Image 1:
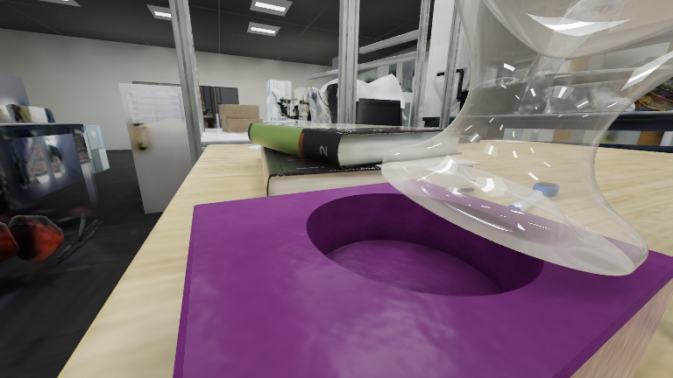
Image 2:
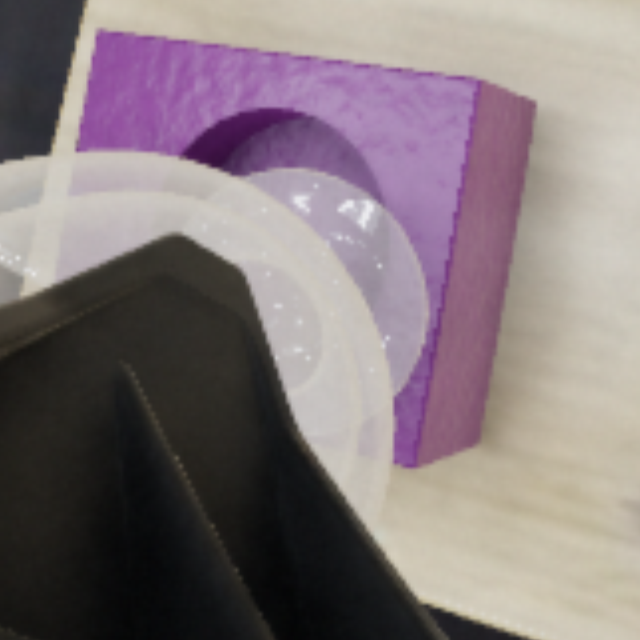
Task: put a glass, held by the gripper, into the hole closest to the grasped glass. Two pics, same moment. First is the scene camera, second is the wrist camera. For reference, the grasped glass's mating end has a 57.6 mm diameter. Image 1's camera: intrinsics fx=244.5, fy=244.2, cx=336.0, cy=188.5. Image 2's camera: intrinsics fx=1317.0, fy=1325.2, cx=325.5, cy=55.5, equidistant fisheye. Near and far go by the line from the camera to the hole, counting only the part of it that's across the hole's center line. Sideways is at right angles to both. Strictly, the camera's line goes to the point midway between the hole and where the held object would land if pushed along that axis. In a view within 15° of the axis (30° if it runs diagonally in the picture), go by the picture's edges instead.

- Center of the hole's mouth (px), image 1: (410, 223)
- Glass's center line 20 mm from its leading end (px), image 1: (520, 126)
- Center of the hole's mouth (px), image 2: (264, 241)
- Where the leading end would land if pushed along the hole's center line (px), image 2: (314, 301)
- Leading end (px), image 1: (483, 199)
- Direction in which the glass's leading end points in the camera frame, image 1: [-0.25, 0.90, 0.35]
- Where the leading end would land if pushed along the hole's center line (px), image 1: (477, 229)
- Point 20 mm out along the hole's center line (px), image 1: (418, 155)
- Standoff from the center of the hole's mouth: 8.7 mm
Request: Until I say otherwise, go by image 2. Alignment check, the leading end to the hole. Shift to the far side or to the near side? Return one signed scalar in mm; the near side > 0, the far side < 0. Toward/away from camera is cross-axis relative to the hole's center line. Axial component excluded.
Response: -12.5
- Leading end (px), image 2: (297, 302)
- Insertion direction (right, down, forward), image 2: [0.42, 0.15, 0.89]
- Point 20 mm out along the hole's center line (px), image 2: (220, 239)
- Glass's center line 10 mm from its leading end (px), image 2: (281, 312)
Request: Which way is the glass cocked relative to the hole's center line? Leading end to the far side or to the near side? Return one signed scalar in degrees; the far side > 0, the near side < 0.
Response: 7
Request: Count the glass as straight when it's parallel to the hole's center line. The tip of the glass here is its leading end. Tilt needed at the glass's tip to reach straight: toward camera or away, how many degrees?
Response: Toward, 7°
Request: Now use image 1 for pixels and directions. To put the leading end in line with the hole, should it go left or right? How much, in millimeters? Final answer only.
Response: 17.3 mm left
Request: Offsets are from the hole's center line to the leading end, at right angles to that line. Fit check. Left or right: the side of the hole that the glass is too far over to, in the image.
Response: Right
